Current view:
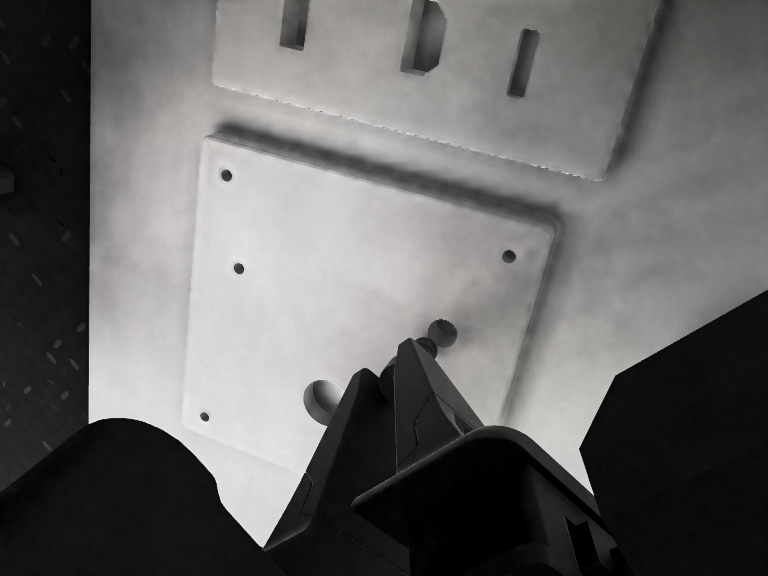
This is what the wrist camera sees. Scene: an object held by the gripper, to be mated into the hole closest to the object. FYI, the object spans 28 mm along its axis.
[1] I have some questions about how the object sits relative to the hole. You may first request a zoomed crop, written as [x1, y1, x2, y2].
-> [380, 280, 490, 390]
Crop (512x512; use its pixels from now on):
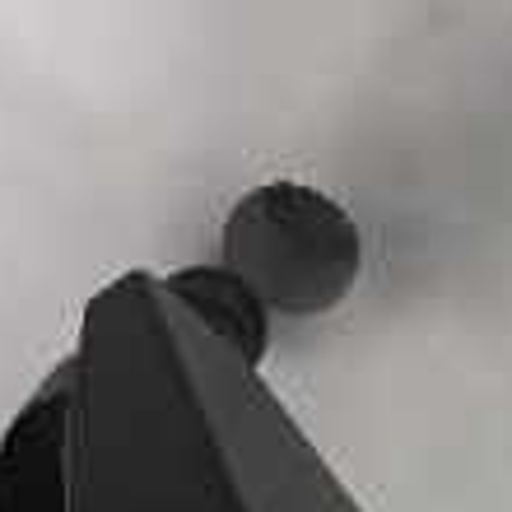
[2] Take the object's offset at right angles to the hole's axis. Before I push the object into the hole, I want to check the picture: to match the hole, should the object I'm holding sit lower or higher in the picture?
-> higher
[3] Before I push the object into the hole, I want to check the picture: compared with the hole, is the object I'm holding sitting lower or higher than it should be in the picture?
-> lower
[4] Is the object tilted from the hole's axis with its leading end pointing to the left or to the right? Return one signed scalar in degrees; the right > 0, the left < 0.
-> -4
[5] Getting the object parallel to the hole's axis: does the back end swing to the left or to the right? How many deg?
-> Left, 4°
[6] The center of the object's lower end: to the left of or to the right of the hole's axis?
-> Left
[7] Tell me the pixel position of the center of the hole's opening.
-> x=290, y=249
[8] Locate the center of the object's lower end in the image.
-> x=208, y=323
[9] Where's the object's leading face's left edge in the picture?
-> x=146, y=315
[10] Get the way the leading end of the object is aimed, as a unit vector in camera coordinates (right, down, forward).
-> [0.27, -0.26, 0.93]
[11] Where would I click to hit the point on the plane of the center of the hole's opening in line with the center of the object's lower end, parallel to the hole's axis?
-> x=217, y=309
